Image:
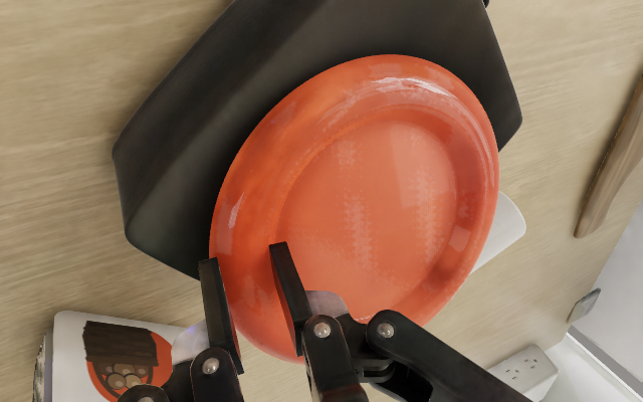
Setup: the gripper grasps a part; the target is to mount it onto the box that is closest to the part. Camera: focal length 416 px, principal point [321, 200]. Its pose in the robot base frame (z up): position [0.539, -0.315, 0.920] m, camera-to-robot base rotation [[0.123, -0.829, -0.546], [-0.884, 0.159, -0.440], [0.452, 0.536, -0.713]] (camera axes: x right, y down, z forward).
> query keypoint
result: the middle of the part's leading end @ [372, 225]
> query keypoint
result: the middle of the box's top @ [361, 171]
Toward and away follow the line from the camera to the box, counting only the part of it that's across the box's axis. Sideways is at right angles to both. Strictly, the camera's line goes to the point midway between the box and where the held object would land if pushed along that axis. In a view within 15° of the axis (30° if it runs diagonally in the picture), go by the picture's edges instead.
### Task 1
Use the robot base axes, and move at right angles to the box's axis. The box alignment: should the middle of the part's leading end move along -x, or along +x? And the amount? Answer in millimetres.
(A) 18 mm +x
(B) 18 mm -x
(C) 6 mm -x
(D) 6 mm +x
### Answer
A
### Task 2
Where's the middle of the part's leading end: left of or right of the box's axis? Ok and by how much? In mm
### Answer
14 mm left
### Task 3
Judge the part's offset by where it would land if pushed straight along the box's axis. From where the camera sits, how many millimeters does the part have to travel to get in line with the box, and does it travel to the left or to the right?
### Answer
14 mm, to the right
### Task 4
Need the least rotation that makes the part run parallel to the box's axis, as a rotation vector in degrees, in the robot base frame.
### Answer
[1, -12, 0]
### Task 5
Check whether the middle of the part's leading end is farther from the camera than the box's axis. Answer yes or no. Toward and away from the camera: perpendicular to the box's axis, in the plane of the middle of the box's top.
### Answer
yes
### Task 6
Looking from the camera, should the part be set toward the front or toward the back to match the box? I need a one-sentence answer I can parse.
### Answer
It should be set toward the front.
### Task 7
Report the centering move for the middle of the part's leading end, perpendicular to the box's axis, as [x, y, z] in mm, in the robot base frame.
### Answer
[18.4, -1.2, 0.0]
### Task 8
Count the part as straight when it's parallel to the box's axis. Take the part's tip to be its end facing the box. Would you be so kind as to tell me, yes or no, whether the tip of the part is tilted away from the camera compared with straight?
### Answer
Yes
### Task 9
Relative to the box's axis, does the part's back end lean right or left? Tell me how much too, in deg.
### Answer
8 deg right
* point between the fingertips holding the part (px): [246, 267]
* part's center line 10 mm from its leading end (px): [384, 234]
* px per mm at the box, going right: 2.2
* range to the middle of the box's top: 19.4 cm
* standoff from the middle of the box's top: 17 mm
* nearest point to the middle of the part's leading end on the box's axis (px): [382, 191]
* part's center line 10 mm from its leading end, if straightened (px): [384, 238]
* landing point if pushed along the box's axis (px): [352, 204]
